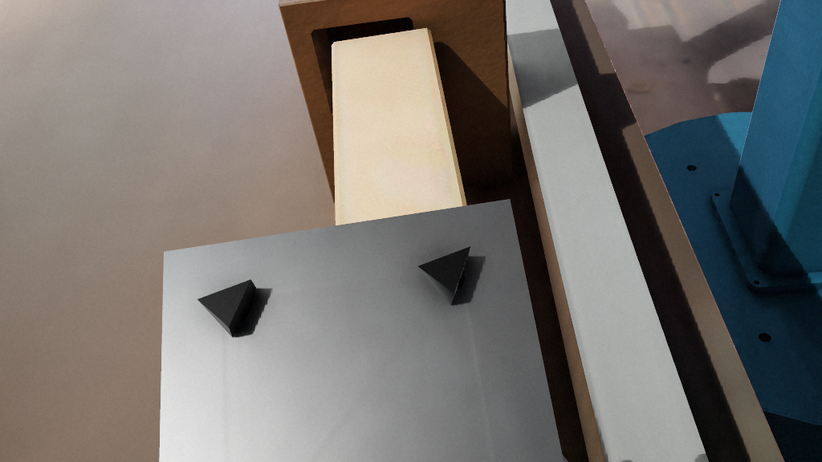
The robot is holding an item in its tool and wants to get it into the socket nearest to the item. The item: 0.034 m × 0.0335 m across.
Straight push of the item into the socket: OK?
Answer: Not yet. Swing the item's tail end 4 deg left, pivoting on its leading end. Shift the item 6.3 mm left and 1.2 mm towards the camera. Then push it straight in.
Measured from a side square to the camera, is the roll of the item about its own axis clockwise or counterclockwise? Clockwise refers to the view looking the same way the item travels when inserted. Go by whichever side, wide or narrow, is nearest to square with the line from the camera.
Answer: Counterclockwise
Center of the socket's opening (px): [369, 68]
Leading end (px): [387, 76]
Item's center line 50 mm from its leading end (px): [398, 170]
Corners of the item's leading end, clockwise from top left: [330, 41], [430, 26], [438, 108], [348, 121]
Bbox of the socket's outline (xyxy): [309, 16, 424, 115]
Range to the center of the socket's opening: 25.7 cm
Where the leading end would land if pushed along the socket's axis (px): [387, 72]
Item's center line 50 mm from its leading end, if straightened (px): [388, 166]
